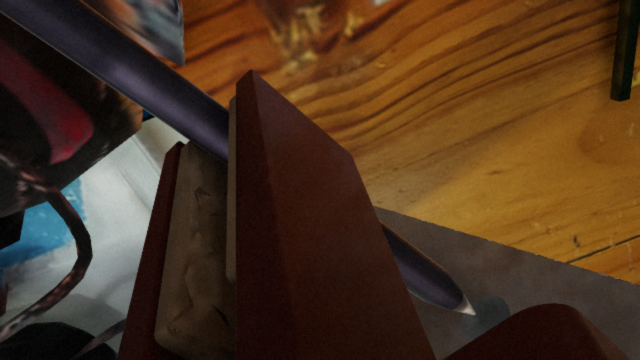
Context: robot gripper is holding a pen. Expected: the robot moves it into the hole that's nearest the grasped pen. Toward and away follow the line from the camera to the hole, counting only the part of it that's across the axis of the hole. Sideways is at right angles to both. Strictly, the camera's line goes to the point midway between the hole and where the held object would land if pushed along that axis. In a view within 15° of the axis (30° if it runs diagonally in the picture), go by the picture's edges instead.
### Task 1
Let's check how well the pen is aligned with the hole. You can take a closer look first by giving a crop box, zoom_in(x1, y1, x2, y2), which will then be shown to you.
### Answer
zoom_in(400, 190, 570, 360)
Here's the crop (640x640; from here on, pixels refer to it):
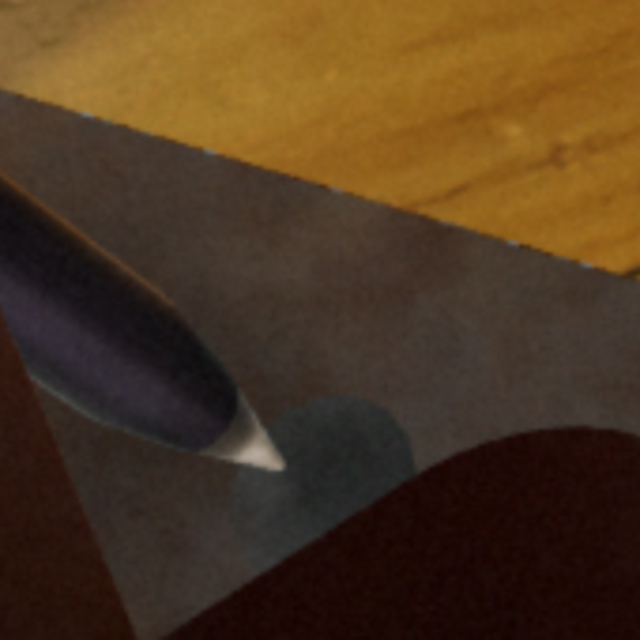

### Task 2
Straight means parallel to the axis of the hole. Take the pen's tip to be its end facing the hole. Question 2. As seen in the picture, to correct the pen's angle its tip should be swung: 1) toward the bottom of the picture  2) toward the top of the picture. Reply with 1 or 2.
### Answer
1

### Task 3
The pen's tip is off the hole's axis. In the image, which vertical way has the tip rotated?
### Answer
Up

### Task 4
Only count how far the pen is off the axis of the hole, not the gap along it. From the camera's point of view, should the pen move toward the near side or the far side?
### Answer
Toward the near side.

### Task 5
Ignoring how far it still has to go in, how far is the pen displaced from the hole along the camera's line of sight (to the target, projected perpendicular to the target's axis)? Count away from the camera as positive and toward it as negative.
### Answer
+1.8 mm

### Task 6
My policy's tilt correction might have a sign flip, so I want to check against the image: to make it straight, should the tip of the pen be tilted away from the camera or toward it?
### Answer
The tip should be tilted toward the camera.

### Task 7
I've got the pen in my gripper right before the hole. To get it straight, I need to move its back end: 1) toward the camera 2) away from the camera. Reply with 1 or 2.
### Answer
2
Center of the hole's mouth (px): (320, 490)
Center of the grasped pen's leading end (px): (278, 464)
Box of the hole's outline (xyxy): [231, 395, 414, 588]
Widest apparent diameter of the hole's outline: 205 px
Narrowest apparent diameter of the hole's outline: 167 px
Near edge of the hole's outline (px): (390, 546)
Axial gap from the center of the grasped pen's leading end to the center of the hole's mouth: 2.1 mm
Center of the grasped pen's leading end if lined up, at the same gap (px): (301, 474)
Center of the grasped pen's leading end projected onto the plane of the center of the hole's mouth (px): (297, 480)
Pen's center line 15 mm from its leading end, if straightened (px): (133, 348)
